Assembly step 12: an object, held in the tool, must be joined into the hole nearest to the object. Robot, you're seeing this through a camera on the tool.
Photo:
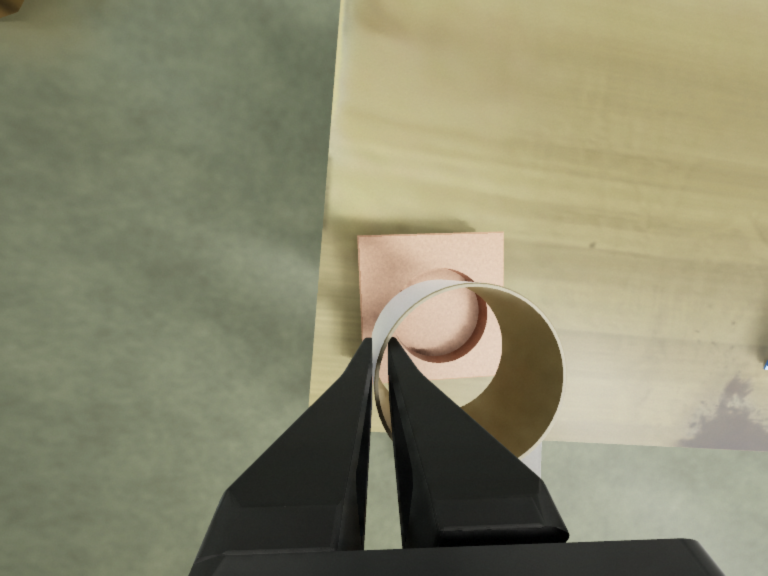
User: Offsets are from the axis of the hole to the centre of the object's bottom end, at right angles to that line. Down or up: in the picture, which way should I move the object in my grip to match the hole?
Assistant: up

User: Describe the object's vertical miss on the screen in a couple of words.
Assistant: Too far down

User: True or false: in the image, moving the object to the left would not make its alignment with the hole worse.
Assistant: False

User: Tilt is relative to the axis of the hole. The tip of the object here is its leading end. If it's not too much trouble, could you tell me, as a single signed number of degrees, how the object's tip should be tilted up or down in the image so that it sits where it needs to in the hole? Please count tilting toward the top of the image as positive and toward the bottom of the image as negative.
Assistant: +2°

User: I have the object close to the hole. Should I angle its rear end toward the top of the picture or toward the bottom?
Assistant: Bottom

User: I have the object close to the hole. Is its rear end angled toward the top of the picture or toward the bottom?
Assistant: Top
